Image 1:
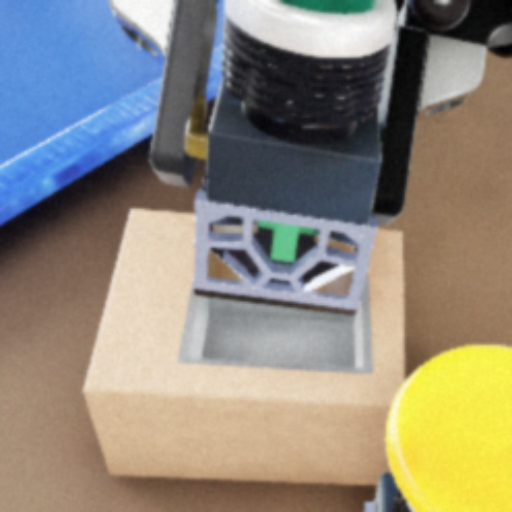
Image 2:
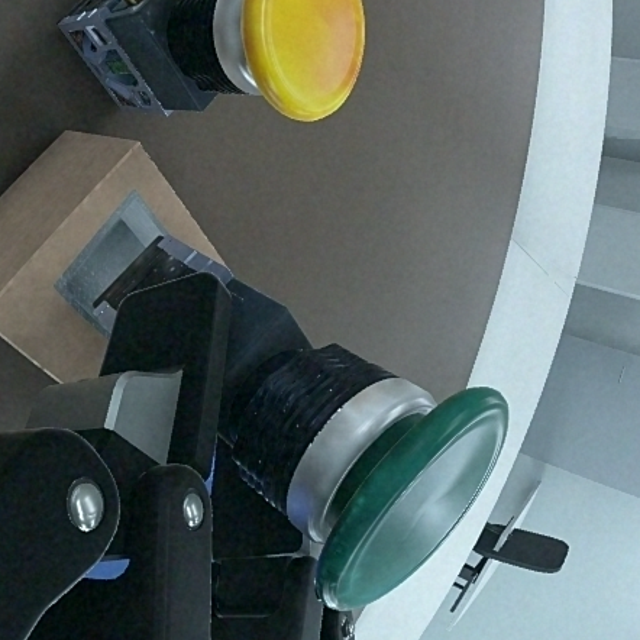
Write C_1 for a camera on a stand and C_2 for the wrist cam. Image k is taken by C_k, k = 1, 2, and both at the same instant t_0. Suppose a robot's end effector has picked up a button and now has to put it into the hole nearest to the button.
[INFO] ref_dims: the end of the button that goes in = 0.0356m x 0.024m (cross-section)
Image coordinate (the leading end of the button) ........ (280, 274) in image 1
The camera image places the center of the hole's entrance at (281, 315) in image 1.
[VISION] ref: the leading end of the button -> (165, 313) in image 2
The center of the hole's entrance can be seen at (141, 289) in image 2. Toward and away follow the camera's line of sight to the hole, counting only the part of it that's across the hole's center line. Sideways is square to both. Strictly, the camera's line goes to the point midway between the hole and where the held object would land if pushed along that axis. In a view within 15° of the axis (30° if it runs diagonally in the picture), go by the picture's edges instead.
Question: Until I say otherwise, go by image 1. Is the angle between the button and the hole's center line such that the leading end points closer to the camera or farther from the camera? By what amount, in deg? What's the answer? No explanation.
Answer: 8.1° closer
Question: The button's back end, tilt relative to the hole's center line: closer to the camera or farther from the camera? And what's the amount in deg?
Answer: 8.1° farther
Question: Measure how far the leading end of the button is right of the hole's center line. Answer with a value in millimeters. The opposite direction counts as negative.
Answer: -1
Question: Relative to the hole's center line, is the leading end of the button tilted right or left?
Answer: left
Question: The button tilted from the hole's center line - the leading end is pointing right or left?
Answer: left
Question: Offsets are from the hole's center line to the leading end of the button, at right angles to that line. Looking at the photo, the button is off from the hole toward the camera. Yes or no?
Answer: No
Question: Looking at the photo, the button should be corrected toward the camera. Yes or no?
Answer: Yes
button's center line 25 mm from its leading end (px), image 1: (292, 183)
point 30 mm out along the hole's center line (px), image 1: (283, 226)
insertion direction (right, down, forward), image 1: [-0.15, 0.60, 0.78]
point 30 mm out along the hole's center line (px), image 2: (221, 331)
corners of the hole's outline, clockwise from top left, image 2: (135, 199), (207, 292), (147, 368), (59, 285)
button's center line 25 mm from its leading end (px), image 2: (224, 362)
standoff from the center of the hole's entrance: 12 mm
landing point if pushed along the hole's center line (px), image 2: (136, 298)
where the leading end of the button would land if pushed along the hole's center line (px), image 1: (279, 307)
